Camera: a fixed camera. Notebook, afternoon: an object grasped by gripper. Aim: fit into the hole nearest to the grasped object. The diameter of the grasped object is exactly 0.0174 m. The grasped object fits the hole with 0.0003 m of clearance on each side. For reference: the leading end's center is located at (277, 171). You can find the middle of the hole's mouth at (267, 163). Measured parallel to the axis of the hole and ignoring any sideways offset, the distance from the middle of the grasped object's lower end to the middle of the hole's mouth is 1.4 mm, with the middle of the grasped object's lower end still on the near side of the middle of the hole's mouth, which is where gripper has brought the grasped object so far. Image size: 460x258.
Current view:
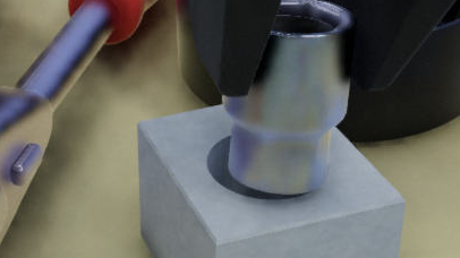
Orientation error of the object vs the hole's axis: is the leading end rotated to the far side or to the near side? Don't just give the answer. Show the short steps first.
If it were straight, the object would be seen about 54° from end-on
It's seen about 63° from end-on
Its rear end leans 63 - 54 = 9° to the far side, so its leading end points to the near side
=> Near side
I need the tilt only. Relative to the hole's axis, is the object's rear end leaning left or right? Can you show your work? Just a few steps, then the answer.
Leading end at (277, 171)
20 mm back along its center line: (288, 46)
If it were straight, that would be at (283, 55)
The difference has a component of 5.5 px right
At about 7.38 px/mm, that's 5.5 / 7.38 = 0.7 mm
Its rear end leans asin(0.7 / 20) = 2° that way, so its leading end points left
=> Right
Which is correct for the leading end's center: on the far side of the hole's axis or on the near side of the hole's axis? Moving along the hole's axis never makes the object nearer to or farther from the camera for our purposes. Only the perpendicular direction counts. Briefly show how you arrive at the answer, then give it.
Leading end at (277, 171), hole at (267, 163)
Gap along the axis ≈ 1.4 mm
Pushed straight in, it lands at (276, 179)
Its miss has a component of 15.4 px to the near side
Scale that way ≈ 3.91 px/mm
Offset = 15.4 / 3.91 = 3.9 mm
=> Near side
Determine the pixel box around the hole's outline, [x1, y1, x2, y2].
[206, 130, 328, 199]
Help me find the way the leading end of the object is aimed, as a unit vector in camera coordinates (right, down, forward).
[0.01, 0.93, 0.37]
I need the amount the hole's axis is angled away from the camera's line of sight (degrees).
54
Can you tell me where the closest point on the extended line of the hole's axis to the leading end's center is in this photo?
(267, 155)
